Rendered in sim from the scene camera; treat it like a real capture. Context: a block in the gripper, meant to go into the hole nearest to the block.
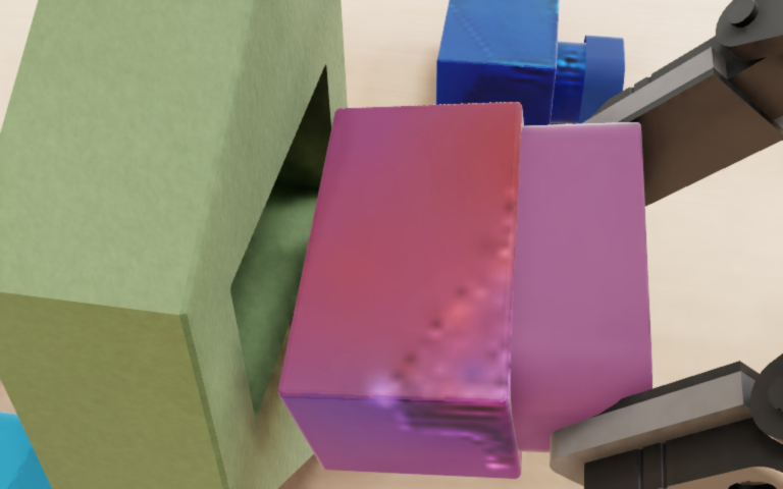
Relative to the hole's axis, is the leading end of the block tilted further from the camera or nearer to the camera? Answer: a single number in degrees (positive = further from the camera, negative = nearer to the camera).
4

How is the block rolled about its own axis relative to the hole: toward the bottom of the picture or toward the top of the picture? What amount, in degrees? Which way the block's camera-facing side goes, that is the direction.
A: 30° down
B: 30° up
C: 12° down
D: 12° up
C

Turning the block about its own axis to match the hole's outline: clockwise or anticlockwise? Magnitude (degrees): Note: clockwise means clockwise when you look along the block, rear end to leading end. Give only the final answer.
clockwise, 12°

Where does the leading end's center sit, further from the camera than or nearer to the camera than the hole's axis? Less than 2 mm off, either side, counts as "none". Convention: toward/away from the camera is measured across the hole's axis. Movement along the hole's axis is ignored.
none

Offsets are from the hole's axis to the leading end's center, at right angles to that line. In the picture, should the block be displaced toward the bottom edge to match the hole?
No

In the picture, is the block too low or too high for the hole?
It's too low in the picture.
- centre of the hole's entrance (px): x=293, y=230
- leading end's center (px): x=327, y=284
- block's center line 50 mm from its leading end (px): x=597, y=283
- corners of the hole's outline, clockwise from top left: x=326, y=62, x=336, y=190, x=255, y=420, x=229, y=287
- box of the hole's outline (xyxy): [229, 62, 336, 420]
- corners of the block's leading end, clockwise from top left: x=332, y=106, x=364, y=204, x=321, y=471, x=275, y=395
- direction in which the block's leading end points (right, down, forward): [-0.98, 0.01, 0.21]
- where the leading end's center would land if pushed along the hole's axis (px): x=285, y=279
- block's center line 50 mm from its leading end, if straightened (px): x=595, y=316
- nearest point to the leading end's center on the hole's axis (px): x=334, y=234
